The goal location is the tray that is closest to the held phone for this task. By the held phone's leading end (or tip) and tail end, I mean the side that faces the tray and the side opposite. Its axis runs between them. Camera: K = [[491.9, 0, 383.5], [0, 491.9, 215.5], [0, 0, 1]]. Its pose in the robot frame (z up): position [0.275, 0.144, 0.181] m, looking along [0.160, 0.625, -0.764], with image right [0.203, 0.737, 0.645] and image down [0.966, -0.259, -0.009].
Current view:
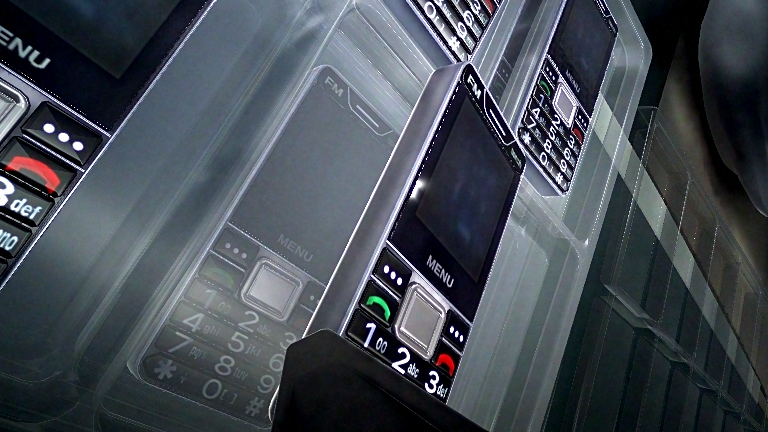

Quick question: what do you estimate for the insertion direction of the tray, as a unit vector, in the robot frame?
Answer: [0.00, 0.00, -1.00]
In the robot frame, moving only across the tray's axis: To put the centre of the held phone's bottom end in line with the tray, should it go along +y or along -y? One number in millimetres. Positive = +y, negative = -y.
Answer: -11
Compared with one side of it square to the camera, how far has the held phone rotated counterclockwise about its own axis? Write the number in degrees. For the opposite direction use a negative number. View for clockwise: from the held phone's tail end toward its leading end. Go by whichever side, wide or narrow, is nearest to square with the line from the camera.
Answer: -28
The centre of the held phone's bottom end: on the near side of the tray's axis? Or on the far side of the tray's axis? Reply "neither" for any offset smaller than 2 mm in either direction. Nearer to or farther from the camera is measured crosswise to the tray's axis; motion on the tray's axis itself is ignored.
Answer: far side
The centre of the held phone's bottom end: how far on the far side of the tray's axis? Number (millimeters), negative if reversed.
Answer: 12
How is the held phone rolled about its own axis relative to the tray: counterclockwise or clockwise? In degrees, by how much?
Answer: clockwise, 1°
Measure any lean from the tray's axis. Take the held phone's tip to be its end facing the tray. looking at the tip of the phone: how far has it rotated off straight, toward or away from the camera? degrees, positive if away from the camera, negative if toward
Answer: -8°
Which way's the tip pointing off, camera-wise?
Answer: Toward the camera.
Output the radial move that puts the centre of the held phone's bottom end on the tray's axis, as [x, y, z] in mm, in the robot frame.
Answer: [-5.4, -11.1, 0.0]
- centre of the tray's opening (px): [350, 249]
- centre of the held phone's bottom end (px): [406, 257]
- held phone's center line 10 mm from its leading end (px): [432, 259]
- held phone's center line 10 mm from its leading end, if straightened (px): [429, 259]
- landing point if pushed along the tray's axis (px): [380, 255]
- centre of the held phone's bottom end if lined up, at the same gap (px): [375, 251]
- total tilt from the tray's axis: 8°
